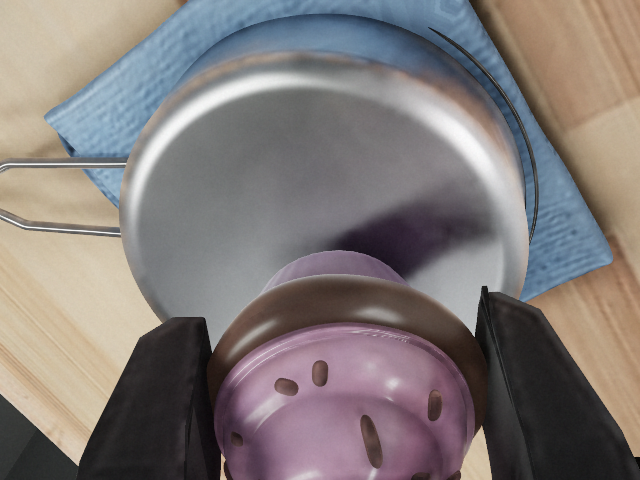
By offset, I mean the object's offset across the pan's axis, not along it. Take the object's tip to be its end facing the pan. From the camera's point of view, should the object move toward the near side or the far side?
Toward the near side.
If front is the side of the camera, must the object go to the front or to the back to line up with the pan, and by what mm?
To the front, 2.9 mm.
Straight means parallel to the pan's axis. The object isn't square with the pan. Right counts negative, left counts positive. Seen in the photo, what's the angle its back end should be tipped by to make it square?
12°
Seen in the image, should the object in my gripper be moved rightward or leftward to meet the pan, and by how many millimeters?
Leftward, 6.8 mm
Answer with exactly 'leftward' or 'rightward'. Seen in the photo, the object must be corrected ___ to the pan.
leftward
